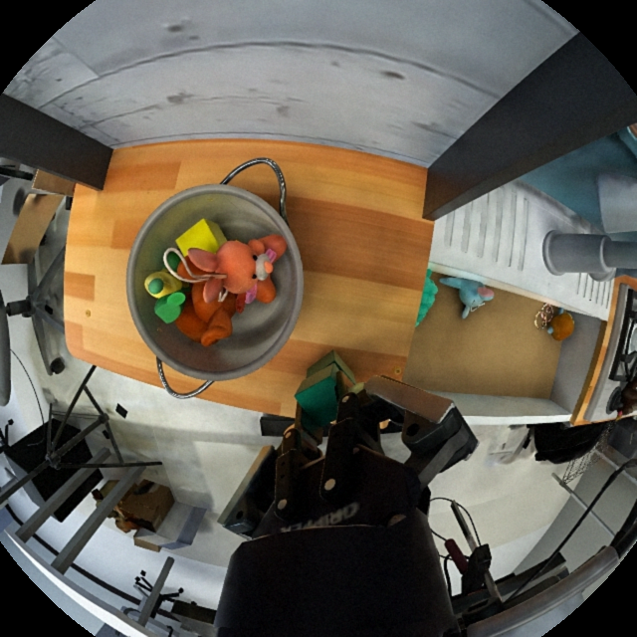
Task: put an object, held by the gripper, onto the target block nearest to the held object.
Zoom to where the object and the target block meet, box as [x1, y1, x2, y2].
[250, 320, 370, 440]
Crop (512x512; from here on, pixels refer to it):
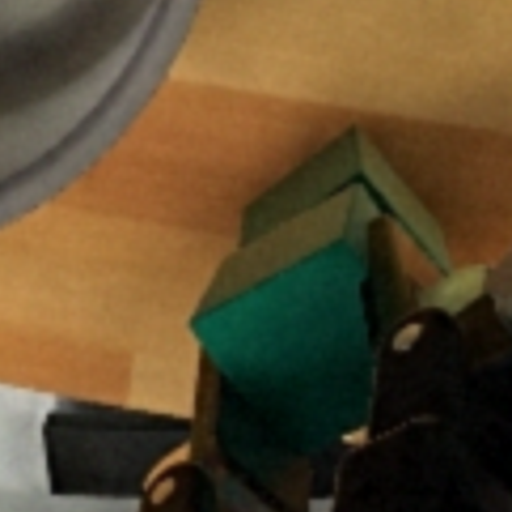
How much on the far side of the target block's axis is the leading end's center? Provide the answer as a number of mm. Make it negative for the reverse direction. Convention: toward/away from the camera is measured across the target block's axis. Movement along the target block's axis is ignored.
0
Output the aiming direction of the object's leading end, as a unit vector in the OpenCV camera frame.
[0.14, -0.14, 0.98]
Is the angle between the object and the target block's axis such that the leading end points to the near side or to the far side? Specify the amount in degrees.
far side, 3°
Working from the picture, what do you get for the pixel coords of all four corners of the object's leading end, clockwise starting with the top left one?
[222, 257], [360, 179], [446, 313], [309, 385]
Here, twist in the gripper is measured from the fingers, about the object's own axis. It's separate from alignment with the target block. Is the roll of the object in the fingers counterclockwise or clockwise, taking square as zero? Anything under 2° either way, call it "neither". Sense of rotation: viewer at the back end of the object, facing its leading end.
clockwise
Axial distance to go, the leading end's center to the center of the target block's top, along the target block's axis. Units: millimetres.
4 mm
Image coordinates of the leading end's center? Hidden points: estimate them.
[334, 286]
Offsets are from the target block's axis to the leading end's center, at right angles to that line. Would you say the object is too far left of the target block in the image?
Yes
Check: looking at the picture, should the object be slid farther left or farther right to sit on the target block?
Farther right
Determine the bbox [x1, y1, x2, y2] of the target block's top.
[233, 170, 459, 376]
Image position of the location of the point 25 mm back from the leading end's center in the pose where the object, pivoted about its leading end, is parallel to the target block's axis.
[337, 352]
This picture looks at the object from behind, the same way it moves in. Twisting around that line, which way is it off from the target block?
Clockwise.
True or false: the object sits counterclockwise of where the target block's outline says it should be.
False.
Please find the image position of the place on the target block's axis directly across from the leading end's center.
[348, 286]
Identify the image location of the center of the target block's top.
[347, 277]
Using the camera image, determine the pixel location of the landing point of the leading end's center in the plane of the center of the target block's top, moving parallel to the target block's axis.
[333, 277]
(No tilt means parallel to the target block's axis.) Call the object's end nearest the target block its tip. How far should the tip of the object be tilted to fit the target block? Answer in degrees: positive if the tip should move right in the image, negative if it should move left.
-7°
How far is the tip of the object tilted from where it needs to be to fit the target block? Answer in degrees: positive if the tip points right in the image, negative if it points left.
+7°
